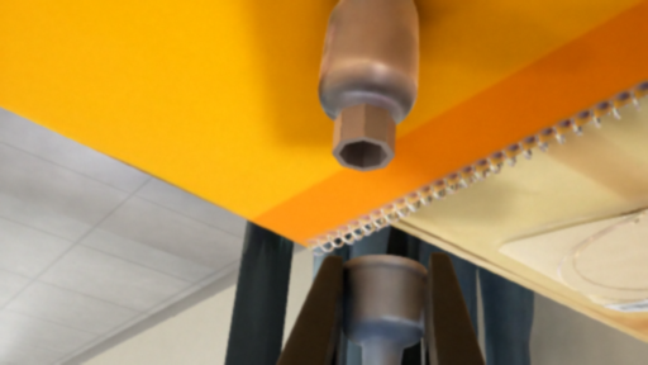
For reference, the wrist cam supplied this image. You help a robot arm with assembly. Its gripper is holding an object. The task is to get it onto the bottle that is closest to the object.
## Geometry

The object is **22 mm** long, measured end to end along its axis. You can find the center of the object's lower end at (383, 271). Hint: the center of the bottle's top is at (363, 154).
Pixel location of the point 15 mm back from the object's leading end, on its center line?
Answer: (381, 346)

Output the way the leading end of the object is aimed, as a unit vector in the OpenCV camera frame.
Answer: [0.08, -0.85, 0.52]

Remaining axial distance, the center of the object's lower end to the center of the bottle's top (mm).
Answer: 22.2 mm

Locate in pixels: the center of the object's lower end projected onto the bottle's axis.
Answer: (357, 253)

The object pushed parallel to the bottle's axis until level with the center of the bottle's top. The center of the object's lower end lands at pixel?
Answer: (387, 176)

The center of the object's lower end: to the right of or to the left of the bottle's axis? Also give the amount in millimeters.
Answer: Right, 5.2 mm

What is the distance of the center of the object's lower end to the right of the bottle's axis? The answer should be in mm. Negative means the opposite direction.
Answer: 5.2

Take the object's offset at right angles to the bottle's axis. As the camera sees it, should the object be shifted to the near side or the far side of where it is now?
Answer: the near side

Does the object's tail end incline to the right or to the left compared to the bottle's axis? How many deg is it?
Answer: 0 degrees
